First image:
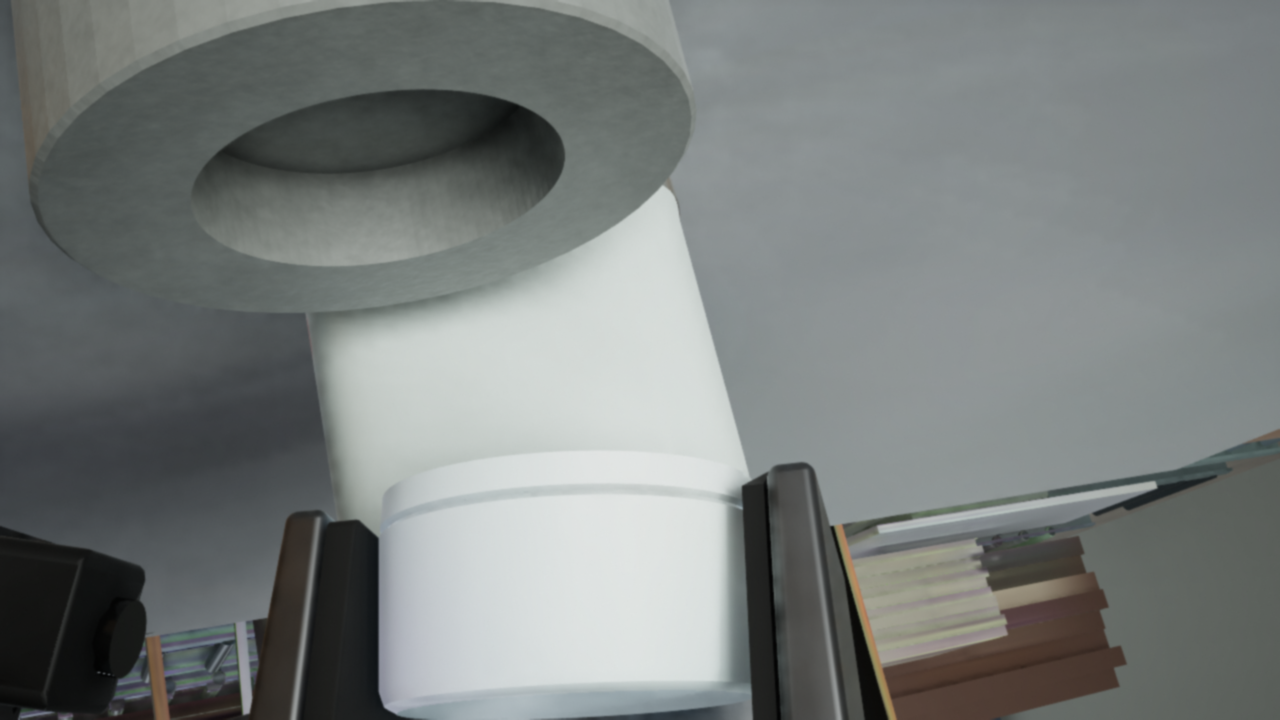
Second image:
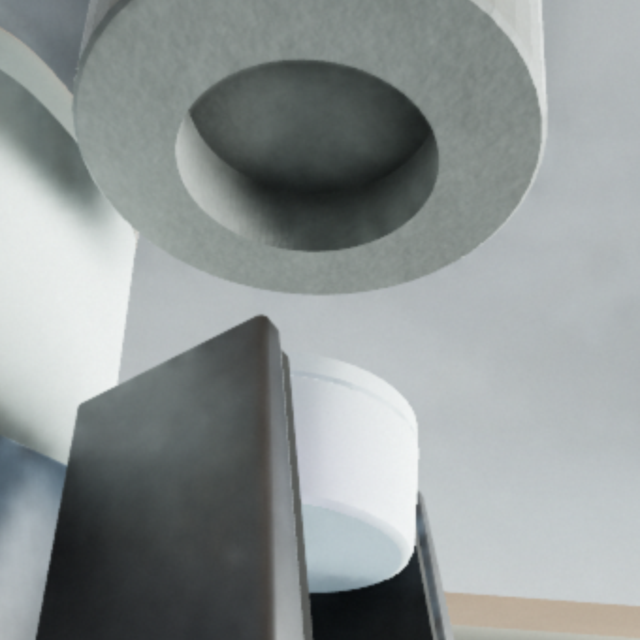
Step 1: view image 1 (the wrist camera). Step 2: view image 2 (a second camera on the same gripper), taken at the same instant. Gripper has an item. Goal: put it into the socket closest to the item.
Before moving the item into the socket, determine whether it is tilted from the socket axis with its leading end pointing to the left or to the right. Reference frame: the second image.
Right
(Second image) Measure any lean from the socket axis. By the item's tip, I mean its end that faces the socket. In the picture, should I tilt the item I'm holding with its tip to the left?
Yes
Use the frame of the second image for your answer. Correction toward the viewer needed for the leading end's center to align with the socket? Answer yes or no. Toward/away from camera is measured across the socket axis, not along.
Yes
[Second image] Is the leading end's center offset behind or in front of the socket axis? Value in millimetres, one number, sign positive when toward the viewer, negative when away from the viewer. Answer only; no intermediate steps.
-12.8
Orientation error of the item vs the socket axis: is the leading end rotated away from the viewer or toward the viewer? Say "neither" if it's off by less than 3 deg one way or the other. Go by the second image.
Away
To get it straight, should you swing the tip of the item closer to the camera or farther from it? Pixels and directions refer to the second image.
closer
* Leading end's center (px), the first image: (569, 497)
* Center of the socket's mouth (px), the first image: (384, 188)
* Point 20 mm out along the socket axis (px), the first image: (416, 364)
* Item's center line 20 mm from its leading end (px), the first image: (576, 701)
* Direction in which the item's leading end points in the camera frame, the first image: [-0.05, -0.95, 0.32]
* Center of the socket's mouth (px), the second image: (306, 172)
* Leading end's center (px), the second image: (293, 427)
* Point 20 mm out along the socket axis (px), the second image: (298, 288)
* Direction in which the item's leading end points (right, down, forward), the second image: [0.10, -0.89, 0.45]
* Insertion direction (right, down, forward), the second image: [0.06, -0.95, 0.29]
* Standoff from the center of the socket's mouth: 36.1 mm
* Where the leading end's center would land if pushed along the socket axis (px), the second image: (307, 227)
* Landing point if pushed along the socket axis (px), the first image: (501, 180)
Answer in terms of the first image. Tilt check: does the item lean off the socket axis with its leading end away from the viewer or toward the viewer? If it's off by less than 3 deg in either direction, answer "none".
none
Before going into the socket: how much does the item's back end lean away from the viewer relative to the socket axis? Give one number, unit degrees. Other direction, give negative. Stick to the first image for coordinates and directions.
-1
